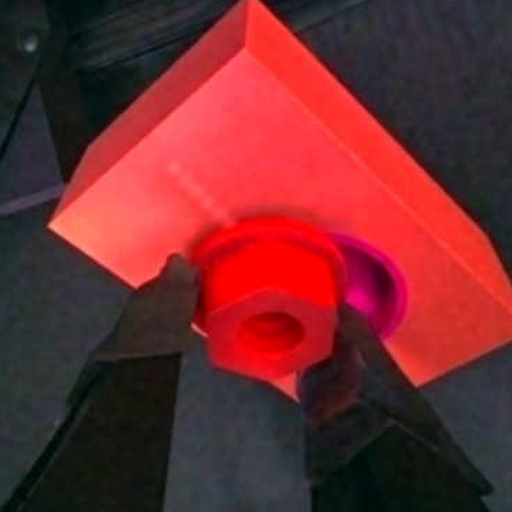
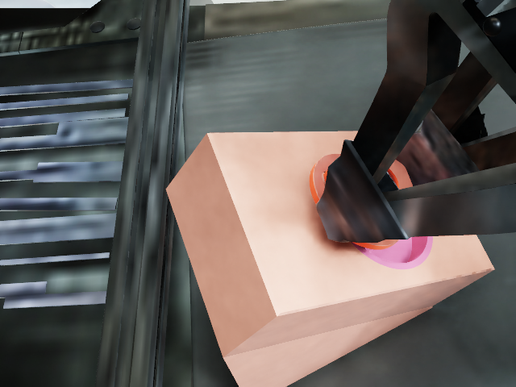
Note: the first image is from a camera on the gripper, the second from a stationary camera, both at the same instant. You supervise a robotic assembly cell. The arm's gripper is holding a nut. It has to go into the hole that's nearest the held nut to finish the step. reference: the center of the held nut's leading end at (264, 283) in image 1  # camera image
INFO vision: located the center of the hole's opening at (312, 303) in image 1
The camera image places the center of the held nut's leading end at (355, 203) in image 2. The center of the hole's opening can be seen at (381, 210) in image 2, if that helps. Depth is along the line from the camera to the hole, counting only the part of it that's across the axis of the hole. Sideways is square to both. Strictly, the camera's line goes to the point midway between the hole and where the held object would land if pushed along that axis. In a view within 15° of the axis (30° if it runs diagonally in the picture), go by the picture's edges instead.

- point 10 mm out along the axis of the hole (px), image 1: (315, 339)
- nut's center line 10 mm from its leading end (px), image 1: (269, 321)
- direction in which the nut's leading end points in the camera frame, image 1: [-0.05, -0.52, 0.85]
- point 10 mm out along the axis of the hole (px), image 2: (400, 194)
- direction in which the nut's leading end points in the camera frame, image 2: [-0.50, 0.58, 0.64]
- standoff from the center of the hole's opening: 6.1 mm
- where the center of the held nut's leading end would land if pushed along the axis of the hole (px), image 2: (343, 212)
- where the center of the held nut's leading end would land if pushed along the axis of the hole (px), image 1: (264, 262)

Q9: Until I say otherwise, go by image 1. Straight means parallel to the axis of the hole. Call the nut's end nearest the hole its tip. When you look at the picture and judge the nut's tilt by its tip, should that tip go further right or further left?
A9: The tip should go further right.

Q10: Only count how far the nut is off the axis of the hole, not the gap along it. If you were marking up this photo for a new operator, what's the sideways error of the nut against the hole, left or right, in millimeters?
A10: Left, 10.1 mm

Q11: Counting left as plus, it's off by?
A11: 10.1 mm

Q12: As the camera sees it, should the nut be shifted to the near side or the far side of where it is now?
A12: the far side

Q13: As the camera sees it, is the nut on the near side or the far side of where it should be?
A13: the near side

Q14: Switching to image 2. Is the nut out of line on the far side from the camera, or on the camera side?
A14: On the camera side, 14.9 mm.

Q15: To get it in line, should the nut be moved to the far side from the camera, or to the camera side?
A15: To the far side from the camera, 14.9 mm.
